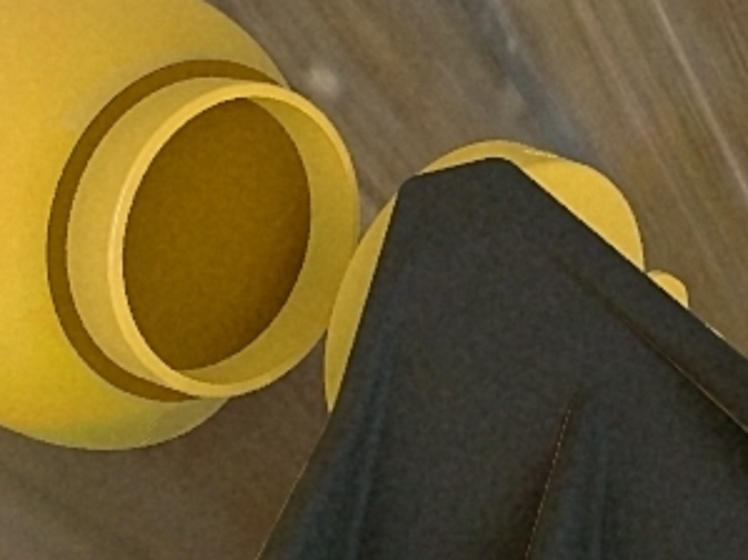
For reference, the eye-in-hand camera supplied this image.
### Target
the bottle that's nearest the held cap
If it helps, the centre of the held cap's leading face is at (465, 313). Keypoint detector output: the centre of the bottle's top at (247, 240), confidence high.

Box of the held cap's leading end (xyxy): [323, 140, 583, 483]
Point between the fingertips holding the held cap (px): (547, 265)
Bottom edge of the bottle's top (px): (206, 400)
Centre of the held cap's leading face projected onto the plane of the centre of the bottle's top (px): (341, 283)
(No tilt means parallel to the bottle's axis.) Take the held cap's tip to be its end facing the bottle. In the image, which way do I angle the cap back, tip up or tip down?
Tip down
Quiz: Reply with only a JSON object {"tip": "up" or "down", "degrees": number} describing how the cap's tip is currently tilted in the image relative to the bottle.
{"tip": "up", "degrees": 9}
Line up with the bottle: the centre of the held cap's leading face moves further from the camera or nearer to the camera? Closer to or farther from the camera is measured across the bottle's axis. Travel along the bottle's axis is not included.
Nearer
